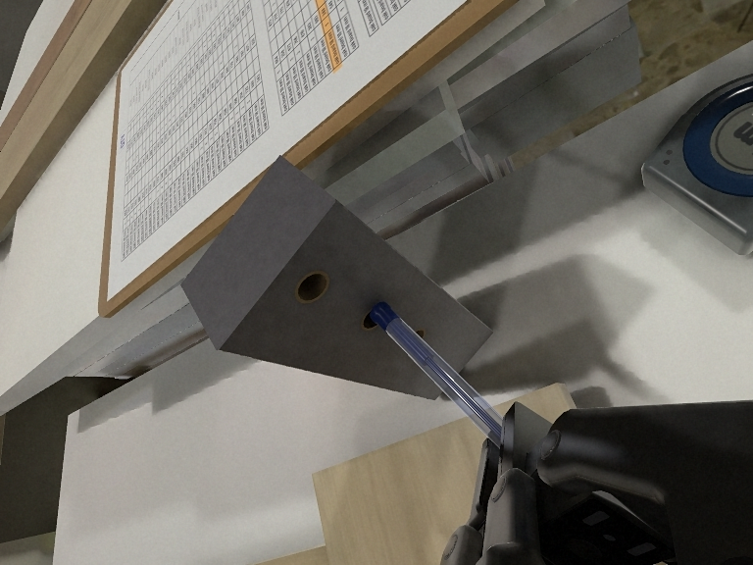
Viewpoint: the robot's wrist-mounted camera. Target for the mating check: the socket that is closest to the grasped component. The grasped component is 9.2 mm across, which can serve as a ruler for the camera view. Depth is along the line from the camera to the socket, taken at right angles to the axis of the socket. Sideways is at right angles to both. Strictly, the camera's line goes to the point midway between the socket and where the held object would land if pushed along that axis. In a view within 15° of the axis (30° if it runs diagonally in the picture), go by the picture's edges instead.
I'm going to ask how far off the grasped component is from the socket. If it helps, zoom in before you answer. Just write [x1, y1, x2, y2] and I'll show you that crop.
[330, 270, 430, 370]
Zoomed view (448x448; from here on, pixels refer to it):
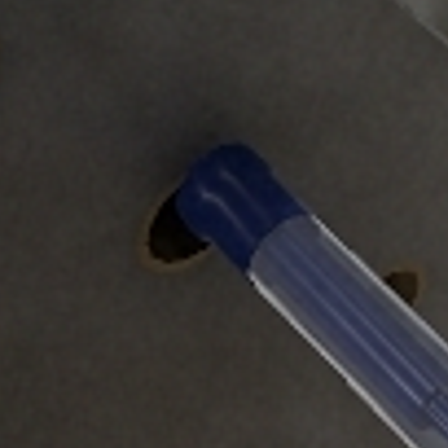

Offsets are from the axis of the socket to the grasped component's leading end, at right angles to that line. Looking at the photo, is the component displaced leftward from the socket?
No

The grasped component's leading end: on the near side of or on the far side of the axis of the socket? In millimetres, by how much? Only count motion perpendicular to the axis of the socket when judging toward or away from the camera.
3 mm to the near side

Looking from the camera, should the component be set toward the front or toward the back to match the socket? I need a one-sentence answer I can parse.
It should be set toward the back.
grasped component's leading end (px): [216, 182]
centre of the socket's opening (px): [195, 216]
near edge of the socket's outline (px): [171, 193]
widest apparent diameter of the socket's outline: 118 px
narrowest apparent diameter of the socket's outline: 63 px
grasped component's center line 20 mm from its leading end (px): [358, 324]
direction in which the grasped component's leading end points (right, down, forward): [-0.58, -0.55, 0.60]
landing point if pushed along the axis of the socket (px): [208, 174]
